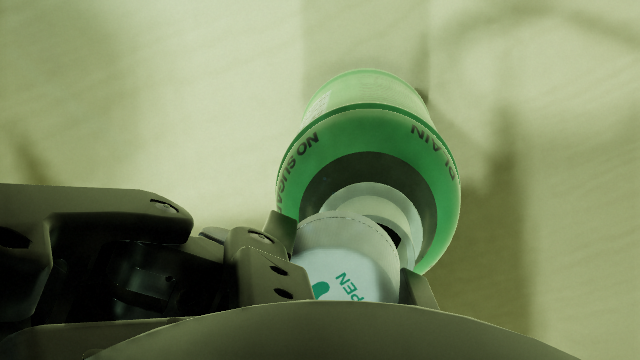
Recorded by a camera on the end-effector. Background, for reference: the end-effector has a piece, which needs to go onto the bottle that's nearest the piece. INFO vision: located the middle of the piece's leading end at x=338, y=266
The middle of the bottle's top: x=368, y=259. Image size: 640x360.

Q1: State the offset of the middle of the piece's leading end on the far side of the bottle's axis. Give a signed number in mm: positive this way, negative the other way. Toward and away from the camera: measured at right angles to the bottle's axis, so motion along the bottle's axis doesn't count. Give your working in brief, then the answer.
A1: Leading end at x=338, y=266, bottle at x=368, y=259
Gap along the axis ≈ 13.5 mm
Pushed straight on, it lands at x=340, y=248
Its miss has a component of 9.7 px to the near side
Scale that way ≈ 3.48 px/mm
Offset = 9.7 / 3.48 = 2.8 mm
=> -2.8

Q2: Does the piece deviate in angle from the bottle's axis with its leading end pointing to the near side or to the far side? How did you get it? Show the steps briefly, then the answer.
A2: If it were straight, the piece would be seen about 21° from end-on
It's seen about 26° from end-on
Its tail end leans 26 - 21 = 5° to the far side, so its leading end points to the near side
=> near side

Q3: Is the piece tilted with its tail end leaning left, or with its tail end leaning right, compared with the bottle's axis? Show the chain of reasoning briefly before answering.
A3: Leading end at x=338, y=266
10 mm back along its center line: x=335, y=284
If it were straight, that would be at x=337, y=281
The difference has a component of 1.7 px left
At about 4.17 px/mm, that's 1.7 / 4.17 = 0.4 mm
Its tail end leans asin(0.4 / 10) = 2° that way, so its leading end points right
=> left

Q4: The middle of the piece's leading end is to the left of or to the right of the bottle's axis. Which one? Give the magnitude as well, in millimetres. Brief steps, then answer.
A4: Leading end at x=338, y=266, bottle at x=368, y=259
Gap along the axis ≈ 13.5 mm
Pushed straight on, it lands at x=340, y=248
Its miss has a component of 28.7 px left
Scale that way ≈ 3.69 px/mm
Offset = 28.7 / 3.69 = 7.8 mm
=> left, 7.8 mm
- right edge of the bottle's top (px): x=415, y=260
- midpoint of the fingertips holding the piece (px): x=332, y=278
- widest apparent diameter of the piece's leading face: 121 px
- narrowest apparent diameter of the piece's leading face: 109 px
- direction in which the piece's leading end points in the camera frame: [0.10, -0.32, 0.94]
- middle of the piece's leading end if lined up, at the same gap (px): x=369, y=278
